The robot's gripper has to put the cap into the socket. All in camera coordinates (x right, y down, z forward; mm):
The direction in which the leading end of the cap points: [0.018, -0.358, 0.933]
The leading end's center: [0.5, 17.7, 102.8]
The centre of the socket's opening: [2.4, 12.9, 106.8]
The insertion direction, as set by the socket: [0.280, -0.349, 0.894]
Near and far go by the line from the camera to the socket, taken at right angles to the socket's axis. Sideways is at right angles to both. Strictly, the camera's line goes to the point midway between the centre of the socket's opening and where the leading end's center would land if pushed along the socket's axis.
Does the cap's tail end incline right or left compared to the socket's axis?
Right
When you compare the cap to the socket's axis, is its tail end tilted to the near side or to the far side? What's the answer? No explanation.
Near side
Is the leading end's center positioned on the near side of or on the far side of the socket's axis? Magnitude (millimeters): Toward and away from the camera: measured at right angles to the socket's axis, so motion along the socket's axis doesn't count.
2.8 mm to the far side
